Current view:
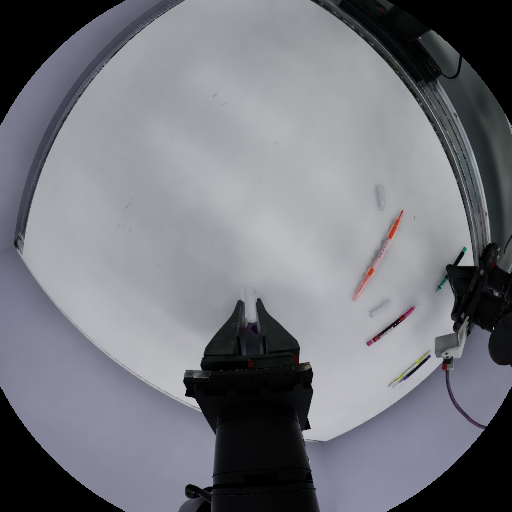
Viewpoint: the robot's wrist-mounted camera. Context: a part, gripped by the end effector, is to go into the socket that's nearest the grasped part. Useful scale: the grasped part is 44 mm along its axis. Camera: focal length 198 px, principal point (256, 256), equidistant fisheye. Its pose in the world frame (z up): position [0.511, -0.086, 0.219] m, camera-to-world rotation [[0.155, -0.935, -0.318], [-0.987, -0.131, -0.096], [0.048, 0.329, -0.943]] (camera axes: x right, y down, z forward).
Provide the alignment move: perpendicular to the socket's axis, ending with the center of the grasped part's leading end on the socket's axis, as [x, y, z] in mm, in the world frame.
[1.0, -7.3, 2.1]

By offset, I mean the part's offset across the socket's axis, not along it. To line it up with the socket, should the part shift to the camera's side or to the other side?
the camera's side

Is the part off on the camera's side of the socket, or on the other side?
the other side

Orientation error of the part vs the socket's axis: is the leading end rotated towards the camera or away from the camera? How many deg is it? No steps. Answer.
0°

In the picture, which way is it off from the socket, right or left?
left

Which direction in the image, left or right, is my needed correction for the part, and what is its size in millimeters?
Right, 7 mm

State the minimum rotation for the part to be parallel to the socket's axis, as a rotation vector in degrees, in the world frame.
[0, 0, 0]

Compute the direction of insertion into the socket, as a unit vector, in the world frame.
[-0.95, -0.20, -0.24]

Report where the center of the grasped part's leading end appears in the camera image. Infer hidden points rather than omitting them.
(250, 318)

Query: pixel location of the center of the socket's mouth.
(258, 329)

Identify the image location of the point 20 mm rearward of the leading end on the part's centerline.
(249, 305)

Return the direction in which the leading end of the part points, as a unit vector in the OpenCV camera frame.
[0.04, 0.83, 0.56]

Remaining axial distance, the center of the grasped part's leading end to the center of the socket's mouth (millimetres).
19 mm

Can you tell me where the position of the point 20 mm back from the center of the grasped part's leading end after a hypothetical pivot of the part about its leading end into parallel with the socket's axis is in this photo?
(249, 305)

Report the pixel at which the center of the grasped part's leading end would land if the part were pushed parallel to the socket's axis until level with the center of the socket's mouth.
(251, 328)
